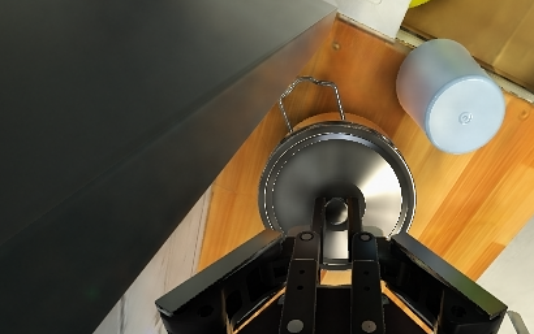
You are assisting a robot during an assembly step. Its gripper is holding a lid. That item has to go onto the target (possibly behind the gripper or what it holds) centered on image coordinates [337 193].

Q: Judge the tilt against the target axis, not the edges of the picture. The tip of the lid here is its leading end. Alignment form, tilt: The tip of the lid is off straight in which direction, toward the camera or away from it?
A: The tip is off straight by 10° away from the camera.
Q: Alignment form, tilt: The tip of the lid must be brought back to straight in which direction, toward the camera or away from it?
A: The tip must be brought back 10° toward the camera.
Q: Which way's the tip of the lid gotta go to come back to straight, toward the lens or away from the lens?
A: Toward
